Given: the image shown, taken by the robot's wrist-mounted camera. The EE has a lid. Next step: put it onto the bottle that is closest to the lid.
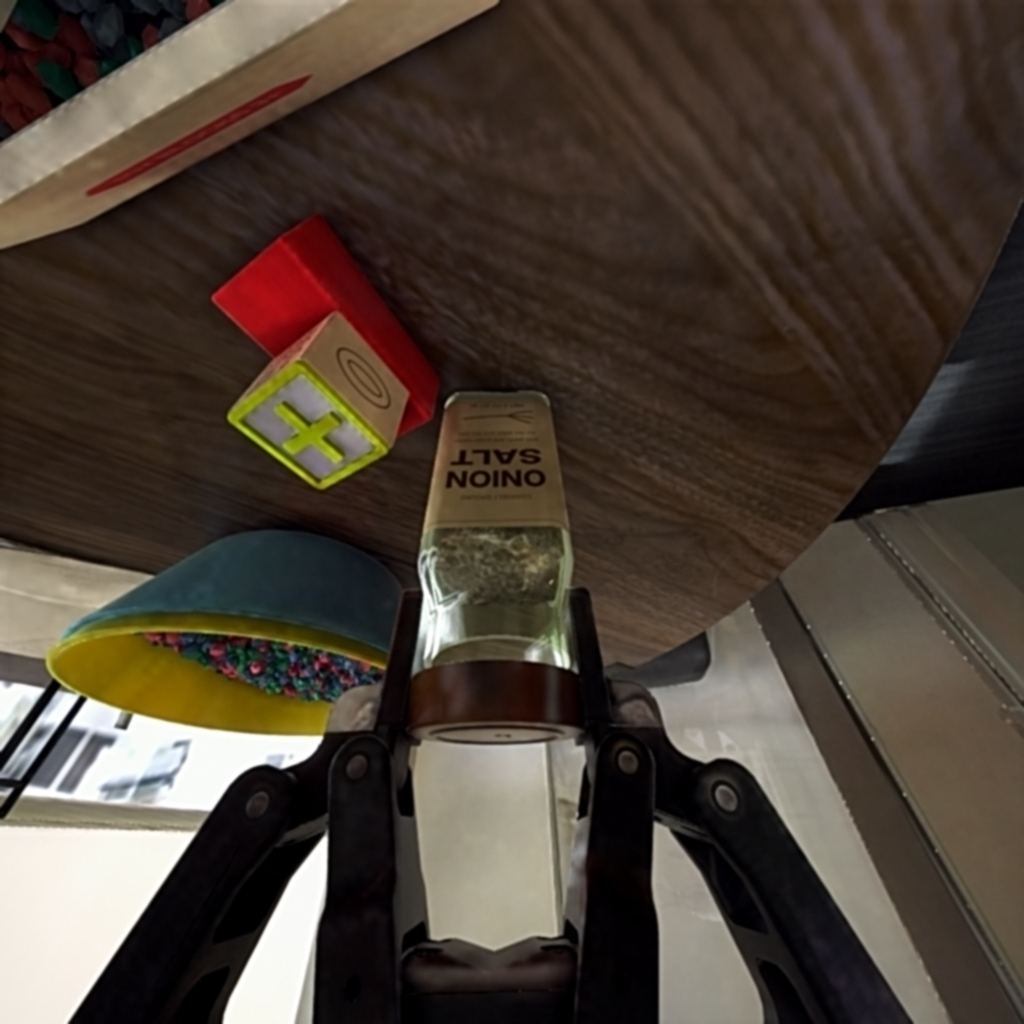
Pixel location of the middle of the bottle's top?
(497, 666)
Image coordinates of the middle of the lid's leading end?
(497, 683)
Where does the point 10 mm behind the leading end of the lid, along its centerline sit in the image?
(497, 725)
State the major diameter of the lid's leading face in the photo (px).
171
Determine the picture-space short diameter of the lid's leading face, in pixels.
41
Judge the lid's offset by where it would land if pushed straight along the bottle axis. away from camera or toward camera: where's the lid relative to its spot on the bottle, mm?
away from camera, 4 mm
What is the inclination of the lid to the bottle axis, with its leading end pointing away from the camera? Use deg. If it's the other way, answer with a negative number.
-5
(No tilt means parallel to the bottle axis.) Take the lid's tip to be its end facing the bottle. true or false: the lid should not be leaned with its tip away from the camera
false
